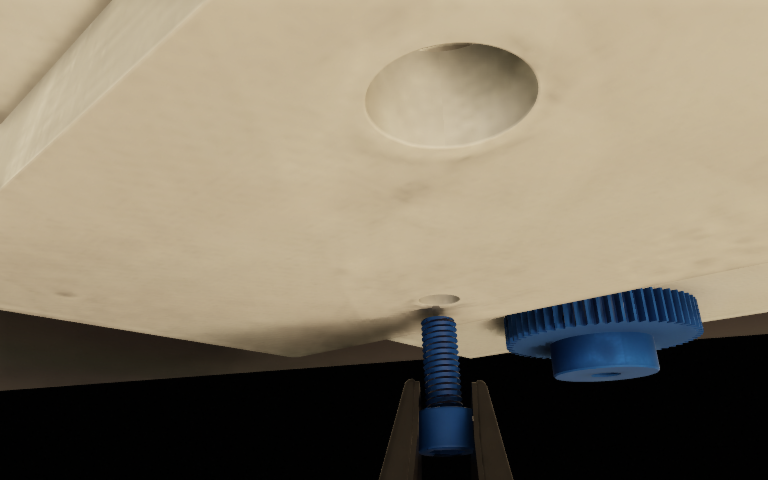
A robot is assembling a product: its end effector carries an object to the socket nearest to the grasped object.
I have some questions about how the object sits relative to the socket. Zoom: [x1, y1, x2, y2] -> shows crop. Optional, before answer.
[350, 240, 550, 440]
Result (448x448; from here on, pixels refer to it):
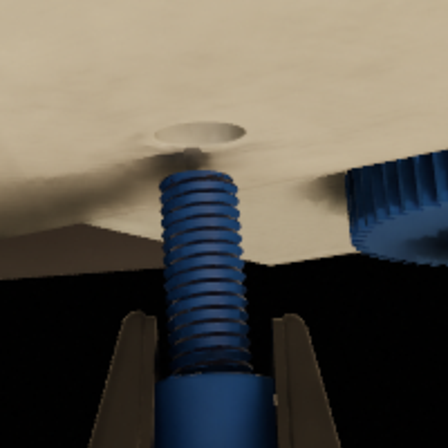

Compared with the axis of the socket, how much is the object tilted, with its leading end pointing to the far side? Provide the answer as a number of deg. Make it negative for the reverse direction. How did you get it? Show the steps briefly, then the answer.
If it were straight, the object would be seen about 76° from end-on
It's seen about 70° from end-on
Its rear end leans 76 - 70 = 6° to the near side, so its leading end points to the far side
Final answer: +6

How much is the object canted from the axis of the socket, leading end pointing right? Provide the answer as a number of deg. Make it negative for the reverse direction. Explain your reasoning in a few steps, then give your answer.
Leading end at [198, 184]
20 mm back along its center line: [211, 381]
If it were straight, that would be at [209, 385]
The difference has a component of 2.6 px right
At about 10.39 px/mm, that's 2.6 / 10.39 = 0.3 mm
Its rear end leans asin(0.3 / 20) = 1° that way, so its leading end points left
Final answer: -1

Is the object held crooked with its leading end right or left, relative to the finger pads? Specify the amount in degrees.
4° left

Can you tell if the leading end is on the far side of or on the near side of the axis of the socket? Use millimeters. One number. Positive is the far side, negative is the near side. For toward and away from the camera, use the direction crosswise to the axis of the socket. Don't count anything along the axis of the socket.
+7.1
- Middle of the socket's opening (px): [199, 135]
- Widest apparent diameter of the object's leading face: 79 px
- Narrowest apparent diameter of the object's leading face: 28 px
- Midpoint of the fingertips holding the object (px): [220, 346]
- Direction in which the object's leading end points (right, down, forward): [-0.02, -0.88, 0.48]
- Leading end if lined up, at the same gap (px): [201, 166]
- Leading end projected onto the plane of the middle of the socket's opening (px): [196, 154]
